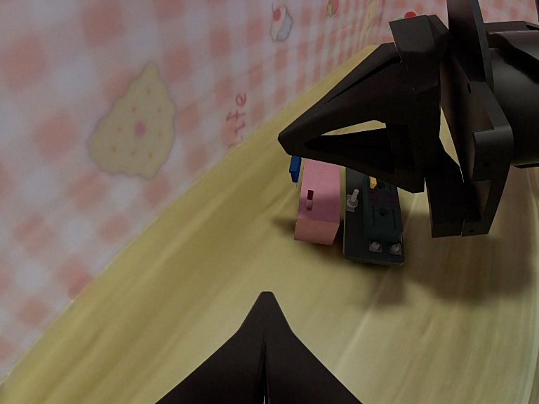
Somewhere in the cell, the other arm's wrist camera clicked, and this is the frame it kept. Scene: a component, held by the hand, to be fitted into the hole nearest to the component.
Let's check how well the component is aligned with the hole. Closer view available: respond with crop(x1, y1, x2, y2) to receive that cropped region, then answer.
crop(220, 130, 340, 250)
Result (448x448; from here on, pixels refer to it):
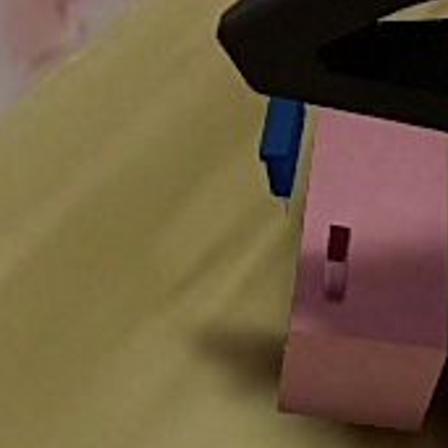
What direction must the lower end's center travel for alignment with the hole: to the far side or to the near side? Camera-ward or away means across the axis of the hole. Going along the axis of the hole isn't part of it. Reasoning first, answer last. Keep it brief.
Lower end at (294, 181), hole at (337, 262)
Gap along the axis ≈ 27.3 mm
Pushed straight in, it lands at (280, 285)
Its miss has a component of 31.9 px to the near side
Scale that way ≈ 4.09 px/mm
Offset = 31.9 / 4.09 = 7.8 mm
So: Far side
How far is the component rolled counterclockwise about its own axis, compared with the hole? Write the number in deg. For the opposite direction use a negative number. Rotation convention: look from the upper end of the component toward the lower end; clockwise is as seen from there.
-2
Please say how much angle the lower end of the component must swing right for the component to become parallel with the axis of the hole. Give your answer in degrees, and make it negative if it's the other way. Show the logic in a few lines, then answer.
Lower end at (294, 181)
10 mm back along its center line: (287, 142)
If it were straight, that would be at (299, 137)
The difference has a component of 11.2 px left
At about 6.33 px/mm, that's 11.2 / 6.33 = 1.8 mm
Its upper end leans asin(1.8 / 10) = 10° that way, so its lower end points right
So: -10
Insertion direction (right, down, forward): [-0.01, 0.64, 0.77]
